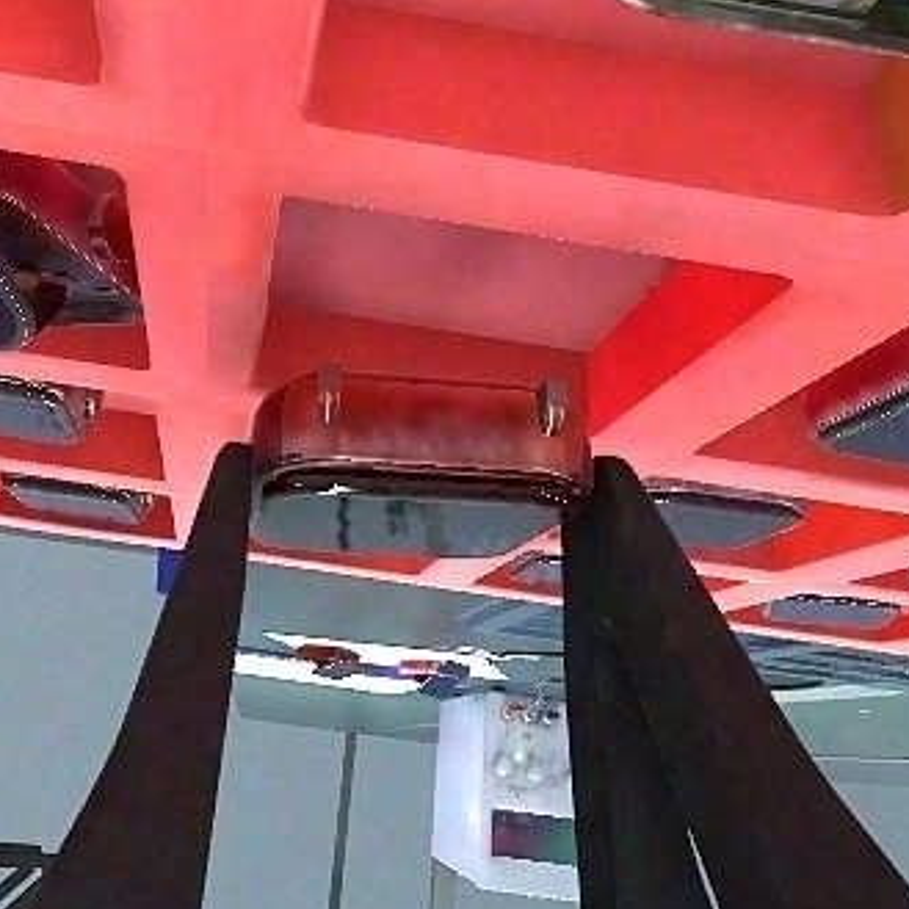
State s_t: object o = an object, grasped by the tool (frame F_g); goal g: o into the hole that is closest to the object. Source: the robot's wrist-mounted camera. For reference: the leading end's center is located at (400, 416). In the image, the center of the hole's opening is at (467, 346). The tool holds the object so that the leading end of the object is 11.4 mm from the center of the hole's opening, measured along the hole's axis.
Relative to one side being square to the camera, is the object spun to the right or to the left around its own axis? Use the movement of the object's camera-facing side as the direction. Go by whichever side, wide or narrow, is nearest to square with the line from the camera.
right

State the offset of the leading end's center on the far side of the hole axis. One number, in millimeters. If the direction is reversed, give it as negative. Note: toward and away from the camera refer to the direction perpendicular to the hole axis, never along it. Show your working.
Leading end at (400, 416), hole at (467, 346)
Gap along the axis ≈ 11.4 mm
Pushed straight in, it lands at (408, 326)
Its miss has a component of 14.5 px nearer to the camera
Scale that way ≈ 2.81 px/mm
Offset = 14.5 / 2.81 = 5.2 mm
Final answer: -5.2

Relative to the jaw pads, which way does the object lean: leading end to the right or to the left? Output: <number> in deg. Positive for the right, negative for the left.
0

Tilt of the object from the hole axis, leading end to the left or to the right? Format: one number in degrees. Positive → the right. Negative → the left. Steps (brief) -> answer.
Leading end at (400, 416)
10 mm back along its center line: (400, 503)
If it were straight, that would be at (392, 502)
The difference has a component of 7.6 px to the right
At about 8.73 px/mm, that's 7.6 / 8.73 = 0.9 mm
Its back end leans asin(0.9 / 10) = 5° that way, so its leading end points to the left
Final answer: -5

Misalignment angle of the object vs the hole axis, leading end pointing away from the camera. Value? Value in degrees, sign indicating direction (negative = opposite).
0

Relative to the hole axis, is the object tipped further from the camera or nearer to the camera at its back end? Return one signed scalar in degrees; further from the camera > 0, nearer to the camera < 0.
0
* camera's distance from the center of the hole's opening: 13.4 cm
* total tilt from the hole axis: 5 degrees
